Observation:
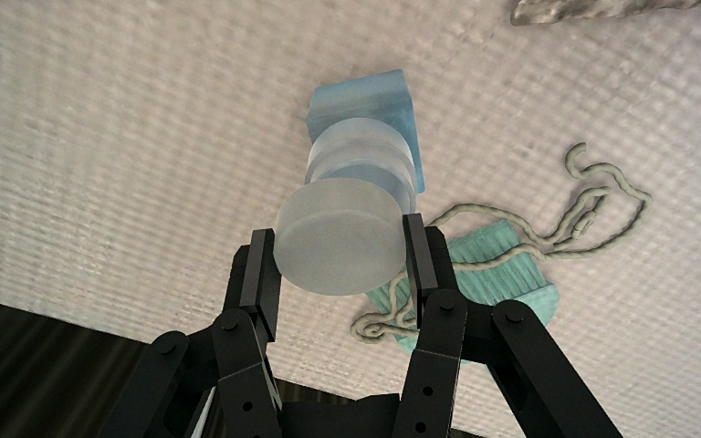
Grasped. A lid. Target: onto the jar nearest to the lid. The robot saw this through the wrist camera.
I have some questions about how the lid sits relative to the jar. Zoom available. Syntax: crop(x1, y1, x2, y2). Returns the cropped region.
crop(190, 80, 480, 370)
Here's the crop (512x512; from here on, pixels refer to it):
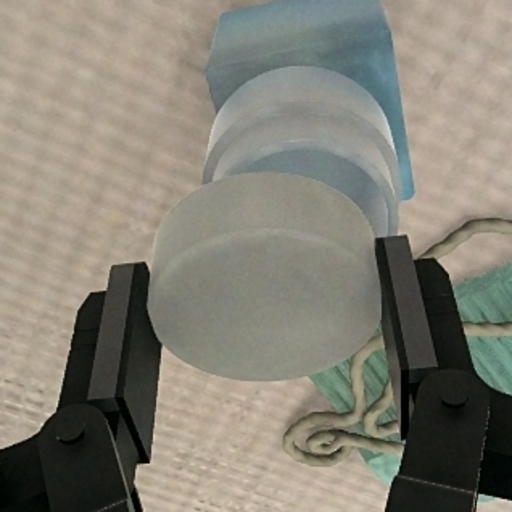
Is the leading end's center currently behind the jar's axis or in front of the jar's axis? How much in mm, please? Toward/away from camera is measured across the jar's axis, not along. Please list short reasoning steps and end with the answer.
Leading end at [264, 253], jar at [302, 228]
Gap along the axis ≈ 6.9 mm
Pushed straight on, it lands at [265, 237]
Its miss has a component of 9.8 px away from the viewer
Scale that way ≈ 3.62 px/mm
Offset = 9.8 / 3.62 = 2.7 mm
=> Behind, 2.7 mm
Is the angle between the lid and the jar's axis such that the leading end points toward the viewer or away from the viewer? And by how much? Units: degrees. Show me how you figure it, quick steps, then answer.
Leading end at [264, 253]
10 mm back along its center line: [265, 286]
If it were straight, that would be at [263, 279]
The difference has a component of 8.4 px away from the viewer
At about 3.73 px/mm, that's 8.4 / 3.73 = 2.3 mm
Its rear end leans asin(2.3 / 10) = 13° that way, so its leading end points toward the viewer
=> Toward, 13 degrees
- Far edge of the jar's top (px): [300, 306]
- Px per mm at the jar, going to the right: 4.3
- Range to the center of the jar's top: 18.8 cm
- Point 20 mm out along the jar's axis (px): [303, 277]
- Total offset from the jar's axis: 9.1 mm
